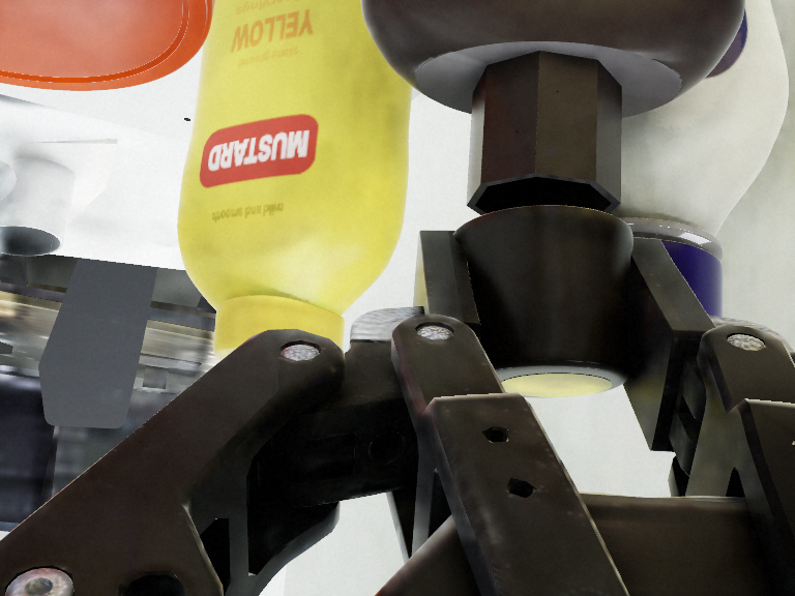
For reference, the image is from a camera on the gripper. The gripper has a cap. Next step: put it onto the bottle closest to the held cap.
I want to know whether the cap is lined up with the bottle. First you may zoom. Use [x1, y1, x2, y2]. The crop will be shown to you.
[330, 70, 710, 450]
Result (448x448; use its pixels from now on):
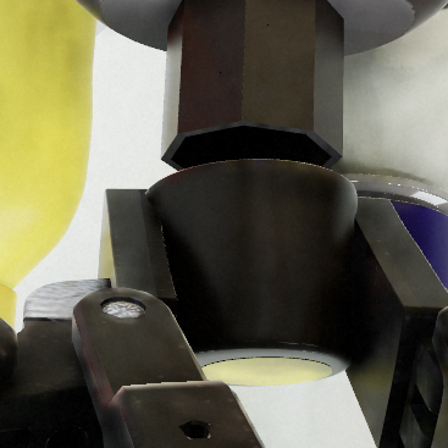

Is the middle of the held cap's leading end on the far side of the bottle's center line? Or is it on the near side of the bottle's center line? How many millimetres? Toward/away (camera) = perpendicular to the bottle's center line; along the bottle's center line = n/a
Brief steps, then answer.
Leading end at (248, 199), bottle at (250, 158)
Gap along the axis ≈ 4.0 mm
Pushed straight on, it lands at (249, 174)
Its miss has a component of 16.2 px to the far side
Scale that way ≈ 2.51 px/mm
Offset = 16.2 / 2.51 = 6.5 mm
=> 6.5 mm to the far side

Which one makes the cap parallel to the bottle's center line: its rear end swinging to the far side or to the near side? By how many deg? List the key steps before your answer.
If it were straight, the cap would be seen about 70° from end-on
It's seen about 69° from end-on
Its rear end leans 70 - 69 = 1° to the near side, so its leading end points to the far side
=> 1° to the far side

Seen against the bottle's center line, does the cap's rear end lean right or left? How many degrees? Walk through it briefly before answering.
Leading end at (248, 199)
20 mm back along its center line: (251, 327)
If it were straight, that would be at (243, 327)
The difference has a component of 7.7 px right
At about 6.92 px/mm, that's 7.7 / 6.92 = 1.1 mm
Its rear end leans asin(1.1 / 20) = 3° that way, so its leading end points left
=> 3° right
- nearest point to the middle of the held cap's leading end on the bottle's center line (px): (249, 183)
